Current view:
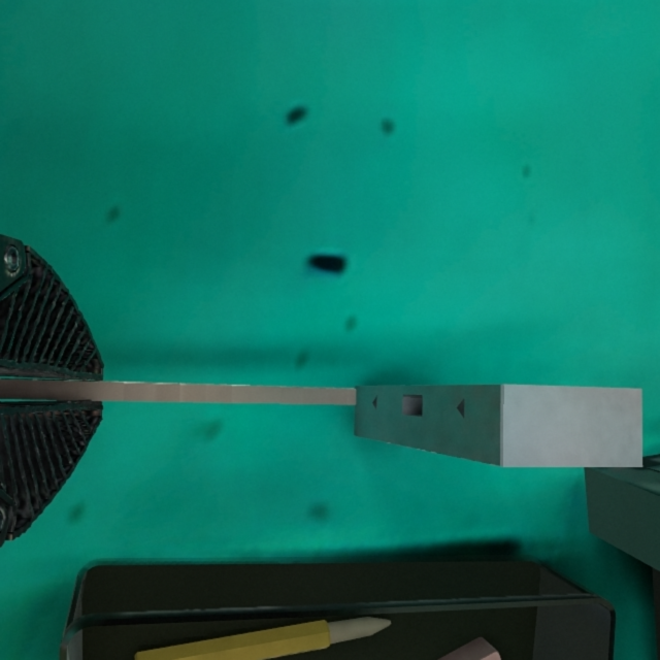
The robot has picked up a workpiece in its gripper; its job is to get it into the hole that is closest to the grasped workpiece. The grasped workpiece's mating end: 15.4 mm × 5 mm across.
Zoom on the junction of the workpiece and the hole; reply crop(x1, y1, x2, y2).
crop(150, 150, 460, 460)
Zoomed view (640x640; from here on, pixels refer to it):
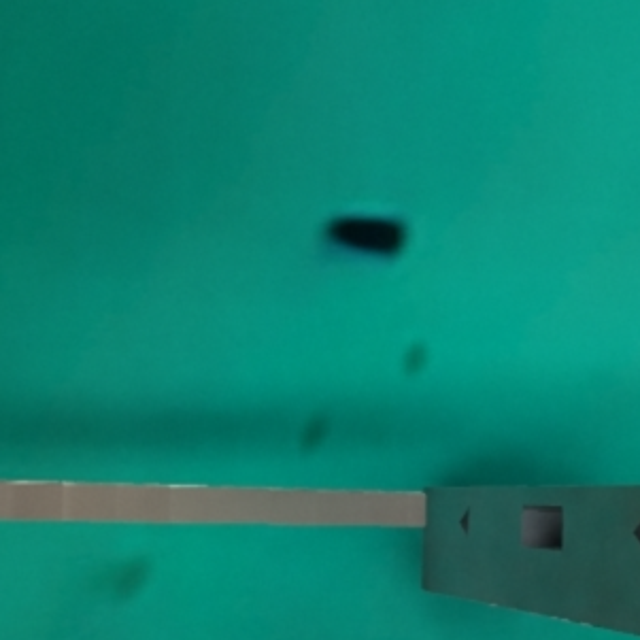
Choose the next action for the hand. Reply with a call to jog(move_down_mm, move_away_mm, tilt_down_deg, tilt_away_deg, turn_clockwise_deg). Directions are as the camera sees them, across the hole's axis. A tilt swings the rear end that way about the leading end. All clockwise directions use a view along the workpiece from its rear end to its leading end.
jog(2.3, 2.6, 0, 13, 0)
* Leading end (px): (404, 508)
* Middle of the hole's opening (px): (541, 527)
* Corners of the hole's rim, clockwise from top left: (522, 505), (563, 506), (562, 550), (521, 546)
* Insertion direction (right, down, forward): [0.96, 0.05, 0.26]
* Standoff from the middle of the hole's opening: 23 mm
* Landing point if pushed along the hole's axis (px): (547, 512)
